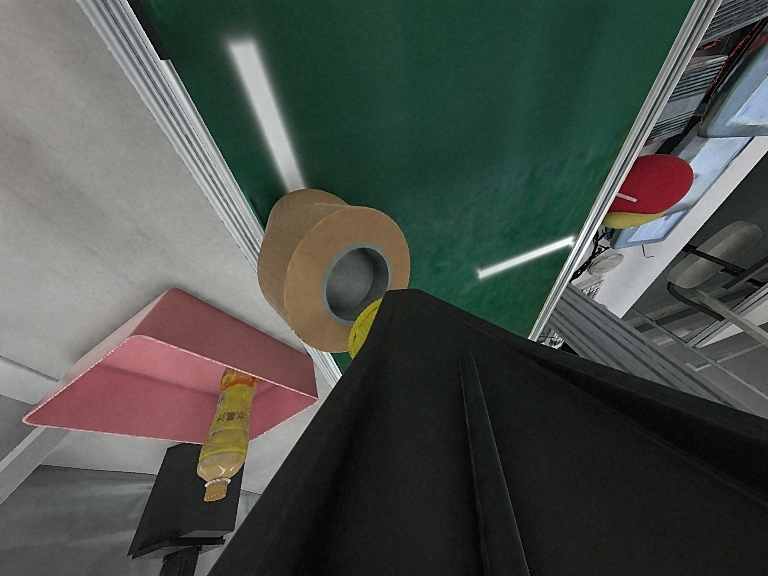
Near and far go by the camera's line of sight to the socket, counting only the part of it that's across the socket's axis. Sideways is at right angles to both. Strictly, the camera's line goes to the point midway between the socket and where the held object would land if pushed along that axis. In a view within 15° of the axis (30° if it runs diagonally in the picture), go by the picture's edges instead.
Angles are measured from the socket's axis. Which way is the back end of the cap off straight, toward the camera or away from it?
Toward the camera, by 4°.
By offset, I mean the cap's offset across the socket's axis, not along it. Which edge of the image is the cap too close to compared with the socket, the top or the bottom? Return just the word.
bottom
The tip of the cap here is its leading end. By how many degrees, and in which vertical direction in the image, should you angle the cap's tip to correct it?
7° down
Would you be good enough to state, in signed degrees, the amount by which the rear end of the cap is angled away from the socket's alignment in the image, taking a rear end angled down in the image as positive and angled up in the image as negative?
+7°
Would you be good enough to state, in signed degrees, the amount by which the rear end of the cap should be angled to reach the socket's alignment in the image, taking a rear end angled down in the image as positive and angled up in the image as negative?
-7°
